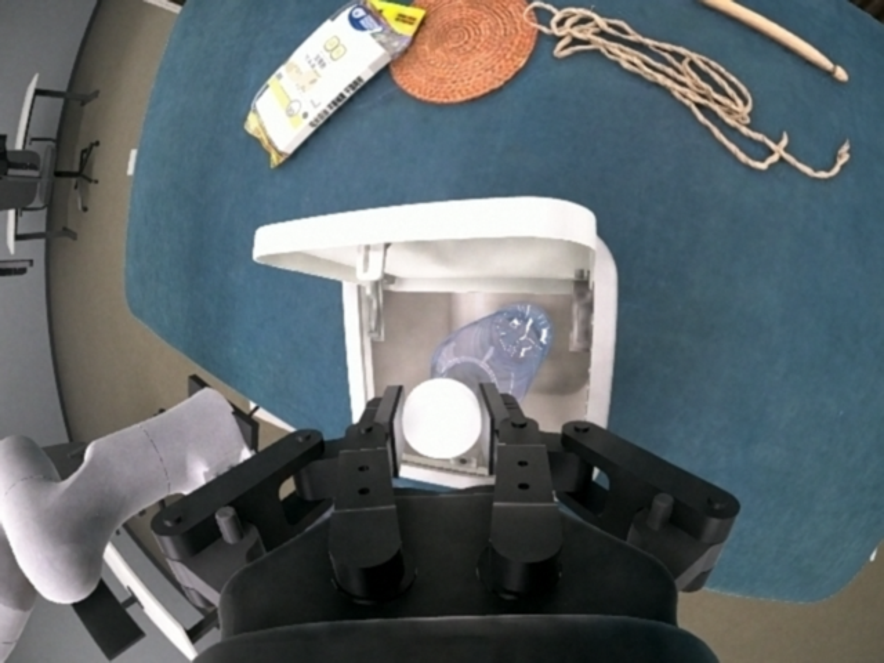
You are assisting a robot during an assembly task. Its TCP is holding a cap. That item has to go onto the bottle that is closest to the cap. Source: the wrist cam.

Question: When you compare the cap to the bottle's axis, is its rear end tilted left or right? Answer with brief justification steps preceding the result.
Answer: Leading end at (441, 414)
10 mm back along its center line: (442, 424)
If it were straight, that would be at (432, 423)
The difference has a component of 9.3 px right
At about 2.43 px/mm, that's 9.3 / 2.43 = 3.8 mm
Its rear end leans asin(3.8 / 10) = 22° that way, so its leading end points left
=> Right

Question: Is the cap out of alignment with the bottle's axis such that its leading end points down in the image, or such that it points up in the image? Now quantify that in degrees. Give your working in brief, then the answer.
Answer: Leading end at (441, 414)
10 mm back along its center line: (442, 424)
If it were straight, that would be at (432, 423)
The difference has a component of 0.5 px down in the image
At about 2.33 px/mm, that's 0.5 / 2.33 = 0.2 mm
Its rear end leans asin(0.2 / 10) = 1° that way, so its leading end points up in the image
=> 1 deg up

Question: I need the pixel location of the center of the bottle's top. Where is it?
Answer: (467, 386)

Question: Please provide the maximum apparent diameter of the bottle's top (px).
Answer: 63

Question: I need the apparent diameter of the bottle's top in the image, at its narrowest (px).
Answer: 56

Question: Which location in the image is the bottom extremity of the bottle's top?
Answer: (466, 415)

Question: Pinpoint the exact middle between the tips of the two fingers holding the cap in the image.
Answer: (441, 412)

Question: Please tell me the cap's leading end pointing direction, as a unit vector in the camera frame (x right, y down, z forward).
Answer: [-0.01, -0.21, 0.98]

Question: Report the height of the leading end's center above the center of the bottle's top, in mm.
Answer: 35.3

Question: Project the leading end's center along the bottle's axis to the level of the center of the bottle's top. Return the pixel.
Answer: (468, 387)

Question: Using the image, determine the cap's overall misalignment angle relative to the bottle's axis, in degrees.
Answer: 22
